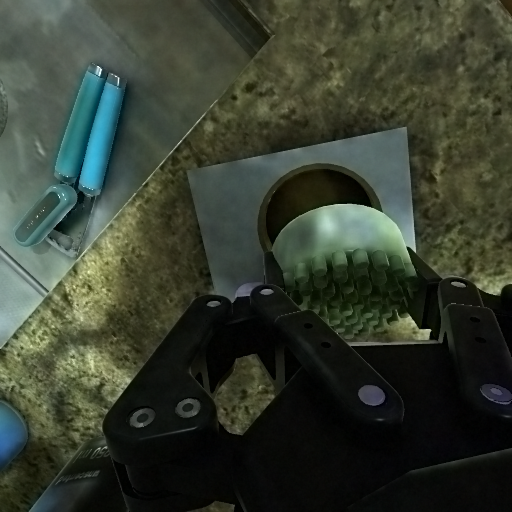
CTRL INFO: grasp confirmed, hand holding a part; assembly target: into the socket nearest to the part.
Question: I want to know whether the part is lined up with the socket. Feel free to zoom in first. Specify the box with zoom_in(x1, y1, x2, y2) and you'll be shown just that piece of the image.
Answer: zoom_in(170, 130, 460, 420)
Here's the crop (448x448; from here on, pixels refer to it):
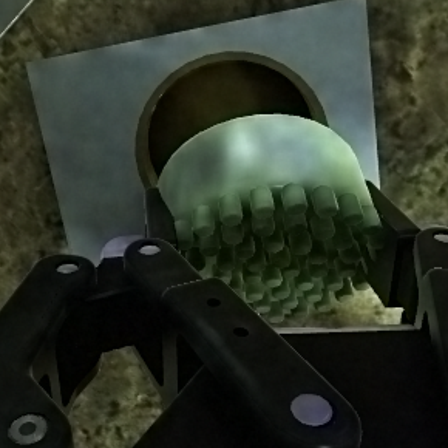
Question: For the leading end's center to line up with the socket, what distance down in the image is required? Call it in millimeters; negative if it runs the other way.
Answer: -4.2
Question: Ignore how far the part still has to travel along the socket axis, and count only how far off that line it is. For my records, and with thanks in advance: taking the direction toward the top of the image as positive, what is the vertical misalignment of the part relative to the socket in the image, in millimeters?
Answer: -4.2 mm
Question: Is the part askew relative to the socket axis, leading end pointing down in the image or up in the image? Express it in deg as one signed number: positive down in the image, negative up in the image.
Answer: -34
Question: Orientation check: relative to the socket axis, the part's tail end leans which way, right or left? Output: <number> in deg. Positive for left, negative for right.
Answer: -8
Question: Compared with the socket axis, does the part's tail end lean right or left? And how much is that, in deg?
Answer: 8° right
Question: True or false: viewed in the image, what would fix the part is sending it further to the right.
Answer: False
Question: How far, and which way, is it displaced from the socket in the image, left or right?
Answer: 6.8 mm right
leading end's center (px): [252, 179]
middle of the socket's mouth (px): [229, 150]
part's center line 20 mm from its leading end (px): [262, 231]
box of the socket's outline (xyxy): [142, 60, 321, 232]
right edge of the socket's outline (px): [321, 153]
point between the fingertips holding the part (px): [252, 208]
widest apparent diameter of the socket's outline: 179 px
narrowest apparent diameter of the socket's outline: 172 px
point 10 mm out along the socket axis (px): [230, 156]
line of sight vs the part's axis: 51°
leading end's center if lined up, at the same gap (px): [231, 165]
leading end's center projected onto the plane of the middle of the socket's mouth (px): [248, 162]
